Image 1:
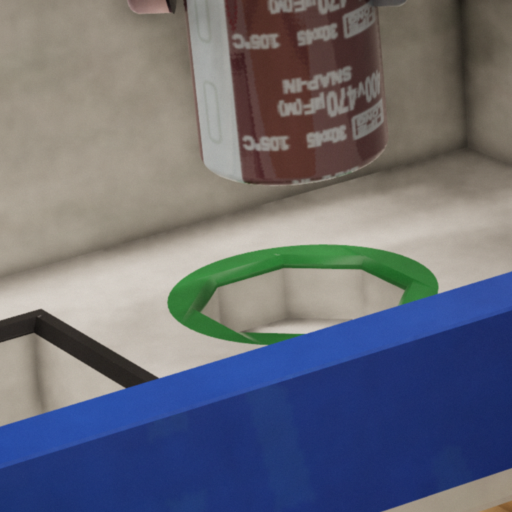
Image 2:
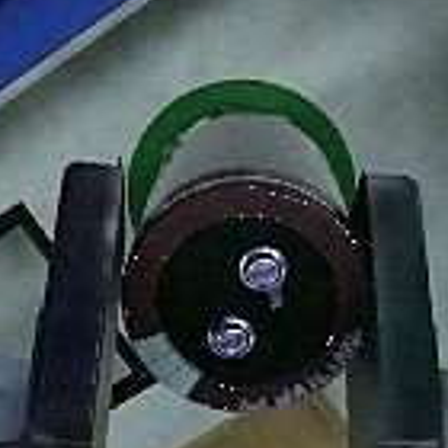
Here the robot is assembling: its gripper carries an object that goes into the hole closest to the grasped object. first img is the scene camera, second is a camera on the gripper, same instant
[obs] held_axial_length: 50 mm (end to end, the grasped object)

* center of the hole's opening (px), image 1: (301, 293)
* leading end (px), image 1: (294, 153)
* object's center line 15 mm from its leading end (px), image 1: (286, 65)
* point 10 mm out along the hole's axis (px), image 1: (298, 235)
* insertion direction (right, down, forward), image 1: [0.09, 0.93, 0.35]
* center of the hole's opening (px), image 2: (241, 193)
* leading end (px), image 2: (245, 200)
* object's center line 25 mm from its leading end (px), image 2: (246, 249)
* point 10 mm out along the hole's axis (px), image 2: (242, 205)
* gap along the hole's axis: 22.6 mm
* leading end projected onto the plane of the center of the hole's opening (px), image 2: (242, 172)
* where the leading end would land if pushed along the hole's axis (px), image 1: (303, 283)
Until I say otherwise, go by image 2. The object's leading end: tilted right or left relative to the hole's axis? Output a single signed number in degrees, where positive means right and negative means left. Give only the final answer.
+1.4
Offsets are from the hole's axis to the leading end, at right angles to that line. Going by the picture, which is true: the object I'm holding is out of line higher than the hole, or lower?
higher
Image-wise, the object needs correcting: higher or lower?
Lower
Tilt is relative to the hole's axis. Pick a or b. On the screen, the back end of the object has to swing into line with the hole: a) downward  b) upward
b
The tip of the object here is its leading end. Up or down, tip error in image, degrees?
Up 2.2°
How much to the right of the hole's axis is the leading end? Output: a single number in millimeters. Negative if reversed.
+0.1
